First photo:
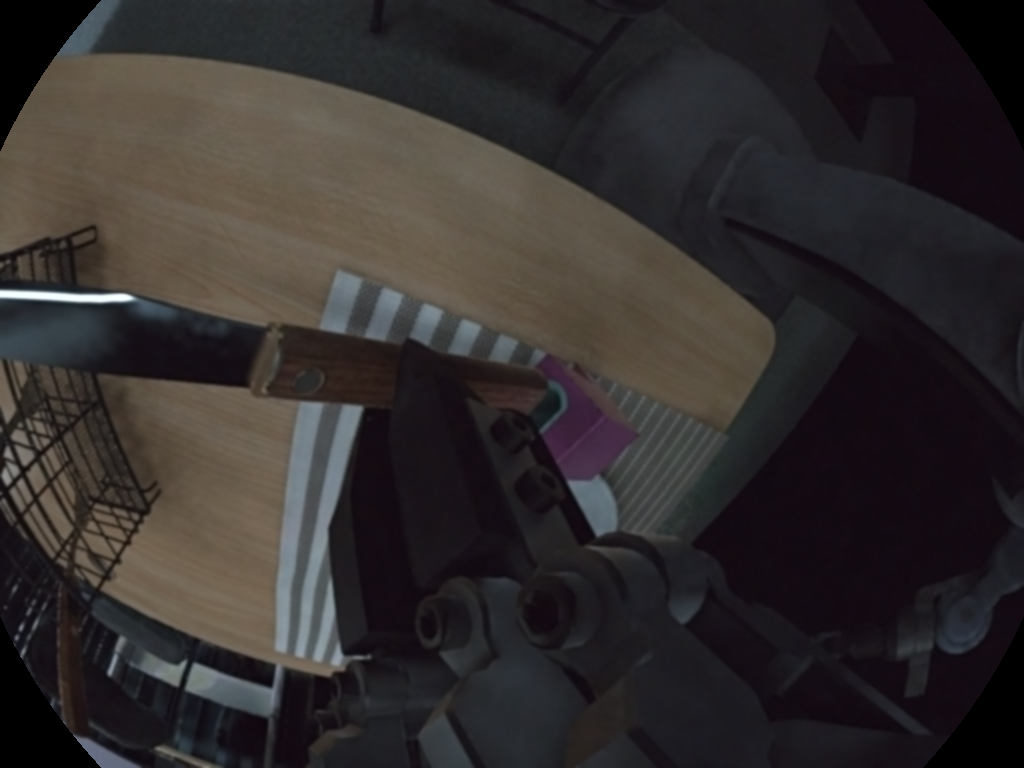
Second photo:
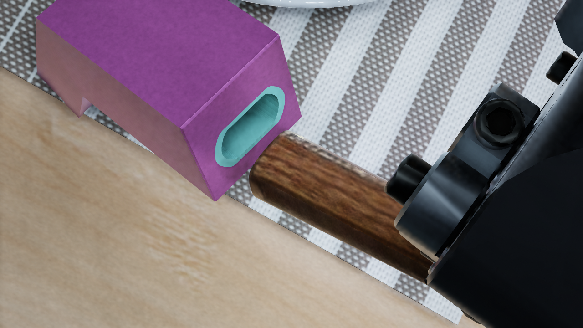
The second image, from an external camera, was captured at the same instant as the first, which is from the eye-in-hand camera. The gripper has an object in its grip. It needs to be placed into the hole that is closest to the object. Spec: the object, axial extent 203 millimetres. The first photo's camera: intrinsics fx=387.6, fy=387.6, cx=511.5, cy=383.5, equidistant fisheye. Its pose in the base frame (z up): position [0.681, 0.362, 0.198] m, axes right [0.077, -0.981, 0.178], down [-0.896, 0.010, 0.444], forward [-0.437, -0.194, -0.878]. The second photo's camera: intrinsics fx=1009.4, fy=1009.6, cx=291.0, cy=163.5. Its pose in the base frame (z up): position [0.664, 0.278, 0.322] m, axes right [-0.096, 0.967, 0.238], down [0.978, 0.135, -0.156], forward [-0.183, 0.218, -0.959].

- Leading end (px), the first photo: (529, 393)
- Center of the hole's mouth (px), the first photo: (538, 409)
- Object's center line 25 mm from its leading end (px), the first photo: (491, 388)
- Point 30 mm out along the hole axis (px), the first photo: (495, 392)
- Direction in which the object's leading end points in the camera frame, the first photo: [0.52, 0.08, 0.85]
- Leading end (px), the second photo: (267, 160)
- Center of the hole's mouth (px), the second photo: (250, 126)
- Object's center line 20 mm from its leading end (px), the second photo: (329, 192)
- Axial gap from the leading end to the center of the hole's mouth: 8.9 mm
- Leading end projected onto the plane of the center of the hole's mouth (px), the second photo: (243, 142)
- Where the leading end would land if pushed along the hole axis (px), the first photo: (540, 398)

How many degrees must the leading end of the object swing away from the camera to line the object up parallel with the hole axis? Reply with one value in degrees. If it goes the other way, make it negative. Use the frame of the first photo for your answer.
-4

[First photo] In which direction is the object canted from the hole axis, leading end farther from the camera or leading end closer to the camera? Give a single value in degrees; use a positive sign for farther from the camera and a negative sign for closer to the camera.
4

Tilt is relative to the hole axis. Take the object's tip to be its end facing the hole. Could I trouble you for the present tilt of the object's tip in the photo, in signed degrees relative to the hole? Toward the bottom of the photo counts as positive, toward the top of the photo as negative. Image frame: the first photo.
-8°

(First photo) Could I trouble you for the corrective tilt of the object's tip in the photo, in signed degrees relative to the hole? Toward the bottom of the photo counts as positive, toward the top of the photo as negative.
+8°

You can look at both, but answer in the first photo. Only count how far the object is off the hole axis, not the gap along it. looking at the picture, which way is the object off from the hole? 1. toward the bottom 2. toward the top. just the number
2

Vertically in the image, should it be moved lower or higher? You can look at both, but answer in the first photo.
Lower

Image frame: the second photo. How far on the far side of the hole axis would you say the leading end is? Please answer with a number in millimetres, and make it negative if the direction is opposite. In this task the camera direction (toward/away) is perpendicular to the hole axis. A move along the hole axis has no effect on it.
1.7

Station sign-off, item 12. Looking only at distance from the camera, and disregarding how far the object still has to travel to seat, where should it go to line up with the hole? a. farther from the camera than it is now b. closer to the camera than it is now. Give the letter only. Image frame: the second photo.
b

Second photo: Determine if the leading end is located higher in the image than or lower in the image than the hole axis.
Lower
